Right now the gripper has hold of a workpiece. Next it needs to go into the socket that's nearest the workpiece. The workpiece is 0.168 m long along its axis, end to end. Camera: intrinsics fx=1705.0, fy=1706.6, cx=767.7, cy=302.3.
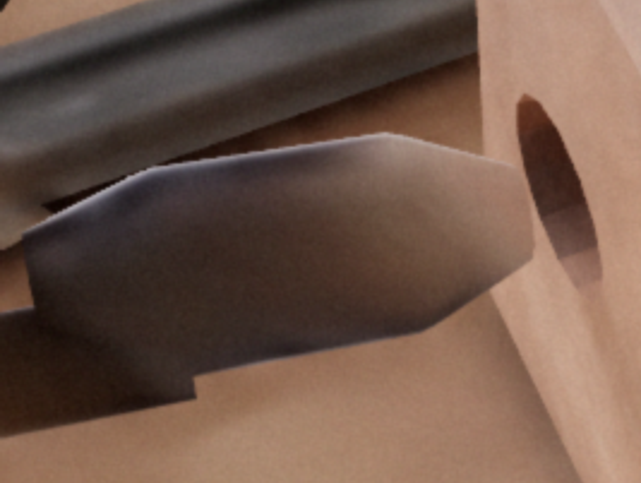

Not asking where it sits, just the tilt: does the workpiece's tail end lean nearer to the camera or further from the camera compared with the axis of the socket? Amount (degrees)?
1 deg nearer
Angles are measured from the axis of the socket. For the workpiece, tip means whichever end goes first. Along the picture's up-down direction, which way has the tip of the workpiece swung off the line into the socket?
Downward
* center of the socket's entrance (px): (558, 199)
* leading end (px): (520, 213)
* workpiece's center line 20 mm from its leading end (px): (297, 254)
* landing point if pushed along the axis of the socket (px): (554, 201)
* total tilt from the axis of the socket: 8 deg
